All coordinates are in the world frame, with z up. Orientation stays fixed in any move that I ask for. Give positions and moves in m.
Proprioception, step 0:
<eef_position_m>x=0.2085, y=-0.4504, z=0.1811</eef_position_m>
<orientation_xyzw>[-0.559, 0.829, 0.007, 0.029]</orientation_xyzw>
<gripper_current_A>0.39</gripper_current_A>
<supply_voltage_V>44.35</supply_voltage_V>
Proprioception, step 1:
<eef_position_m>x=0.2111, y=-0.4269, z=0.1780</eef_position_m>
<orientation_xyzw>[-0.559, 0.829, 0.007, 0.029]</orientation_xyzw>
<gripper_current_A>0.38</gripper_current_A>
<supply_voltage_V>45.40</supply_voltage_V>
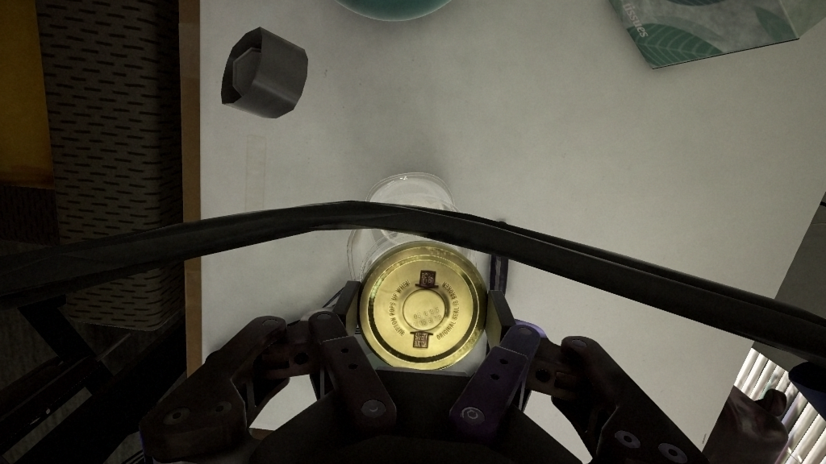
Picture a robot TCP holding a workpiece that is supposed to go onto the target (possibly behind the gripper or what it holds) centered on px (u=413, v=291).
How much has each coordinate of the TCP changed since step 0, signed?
x=0.0026, y=0.0235, z=-0.0031

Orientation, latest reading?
[-0.559, 0.829, 0.007, 0.029]

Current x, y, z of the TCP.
x=0.2111, y=-0.4269, z=0.1780
